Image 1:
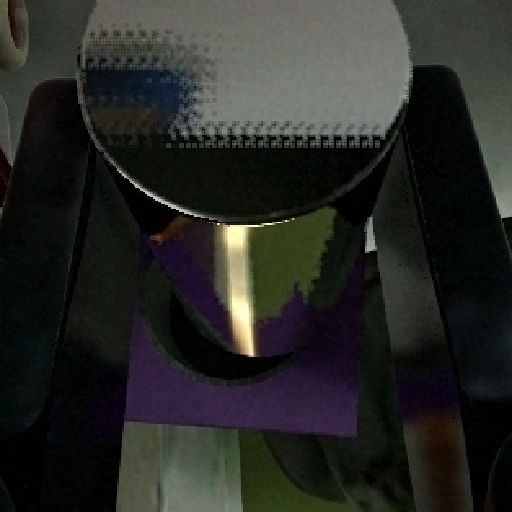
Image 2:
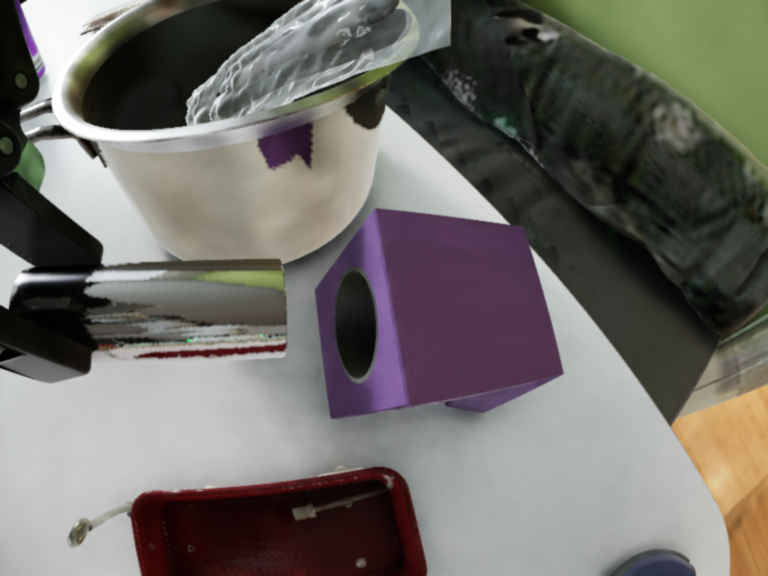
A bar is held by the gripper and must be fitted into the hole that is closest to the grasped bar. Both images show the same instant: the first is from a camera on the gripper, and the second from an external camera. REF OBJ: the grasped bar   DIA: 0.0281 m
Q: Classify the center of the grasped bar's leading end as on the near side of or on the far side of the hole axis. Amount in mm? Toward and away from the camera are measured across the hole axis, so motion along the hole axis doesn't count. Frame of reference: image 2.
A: far side, 3 mm
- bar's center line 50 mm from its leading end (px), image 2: x=111, y=313

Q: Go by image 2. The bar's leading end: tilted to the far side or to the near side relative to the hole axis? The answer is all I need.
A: near side
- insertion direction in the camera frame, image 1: [-0.01, 0.19, 0.98]
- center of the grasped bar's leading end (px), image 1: x=261, y=272
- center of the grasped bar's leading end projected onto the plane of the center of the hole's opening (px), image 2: x=349, y=306
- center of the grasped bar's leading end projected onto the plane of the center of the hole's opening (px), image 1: x=263, y=288
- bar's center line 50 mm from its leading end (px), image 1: x=253, y=173
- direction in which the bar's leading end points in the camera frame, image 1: [-0.01, 0.27, 0.96]
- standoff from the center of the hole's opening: 21 mm
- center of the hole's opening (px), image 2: x=353, y=324
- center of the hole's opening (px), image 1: x=231, y=292
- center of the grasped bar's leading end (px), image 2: x=280, y=307

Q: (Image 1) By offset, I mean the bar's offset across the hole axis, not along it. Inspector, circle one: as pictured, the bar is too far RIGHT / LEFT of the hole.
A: Right

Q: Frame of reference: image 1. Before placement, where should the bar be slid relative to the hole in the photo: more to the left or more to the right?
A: It should be slid more to the left.

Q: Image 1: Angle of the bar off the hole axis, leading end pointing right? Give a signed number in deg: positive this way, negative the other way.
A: -0.2
